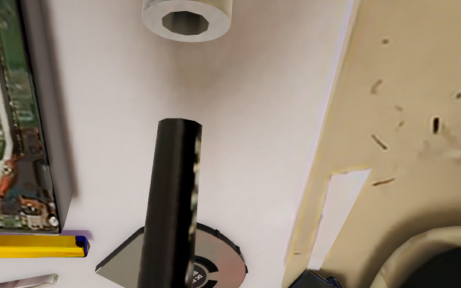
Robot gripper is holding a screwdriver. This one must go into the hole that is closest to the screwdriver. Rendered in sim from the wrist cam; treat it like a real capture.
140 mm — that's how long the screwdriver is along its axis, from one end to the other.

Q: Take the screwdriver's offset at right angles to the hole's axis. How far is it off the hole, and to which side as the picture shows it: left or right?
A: 0.7 mm to the right

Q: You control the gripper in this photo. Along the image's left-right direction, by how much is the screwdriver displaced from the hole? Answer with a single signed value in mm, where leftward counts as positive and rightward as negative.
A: -0.7 mm

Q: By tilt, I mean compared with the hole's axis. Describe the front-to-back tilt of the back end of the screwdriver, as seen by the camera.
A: Leaning toward the camera
